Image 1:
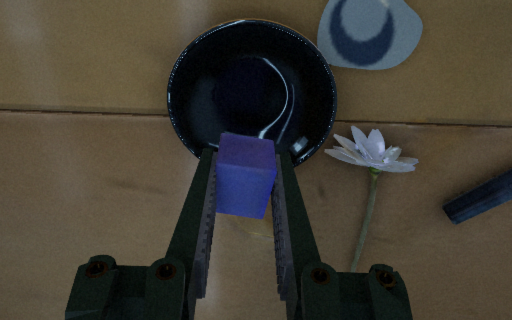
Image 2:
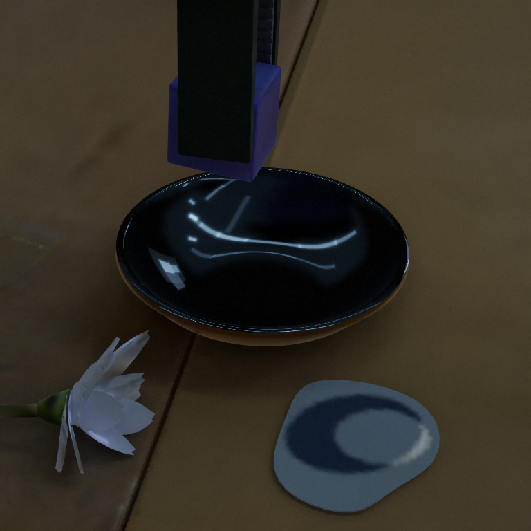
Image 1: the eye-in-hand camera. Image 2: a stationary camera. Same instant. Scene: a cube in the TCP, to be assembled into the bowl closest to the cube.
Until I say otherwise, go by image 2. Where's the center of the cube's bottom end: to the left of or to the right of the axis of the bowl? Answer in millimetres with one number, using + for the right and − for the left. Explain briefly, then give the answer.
Leading end at (223, 154), bowl at (263, 242)
Gap along the axis ≈ 29.4 mm
Pushed straight in, it lands at (220, 227)
Its miss has a component of 43.1 px to the left
Scale that way ≈ 2.92 px/mm
Offset = 43.1 / 2.92 = 14.8 mm
Answer: -14.8

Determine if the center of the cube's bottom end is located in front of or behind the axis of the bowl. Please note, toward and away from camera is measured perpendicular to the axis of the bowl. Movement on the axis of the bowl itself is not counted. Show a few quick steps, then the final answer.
Image 2: leading end at (223, 154), bowl at (263, 242)
Image 1: leading end at (242, 158), bowl at (252, 109)
Let g be the gap along the axis, d the offset away from image 2's camera, and s the offset to the right in image 2
s ≈ -14.8 mm
In image 2 it looks 28.7 mm out along the axis: 0.83 g + 0.56 d + 0.01 s = 28.7
In image 1 it looks -6.7 mm across the axis (right is positive): -1.0 d - 0.09 s = -6.7
Solving: g = 29.3 mm, d = 8.0 mm
Answer: behind

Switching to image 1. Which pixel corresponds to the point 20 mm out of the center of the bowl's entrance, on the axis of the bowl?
(253, 125)

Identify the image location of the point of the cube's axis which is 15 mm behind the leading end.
(241, 174)

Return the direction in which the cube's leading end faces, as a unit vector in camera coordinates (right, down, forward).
[-0.01, -0.54, 0.84]

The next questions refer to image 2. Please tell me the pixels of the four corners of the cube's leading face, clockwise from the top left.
(197, 125), (280, 144), (251, 183), (166, 163)

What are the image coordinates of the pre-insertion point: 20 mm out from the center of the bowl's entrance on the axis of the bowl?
(266, 193)

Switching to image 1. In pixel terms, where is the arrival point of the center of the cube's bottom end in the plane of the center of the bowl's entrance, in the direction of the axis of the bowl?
(242, 133)
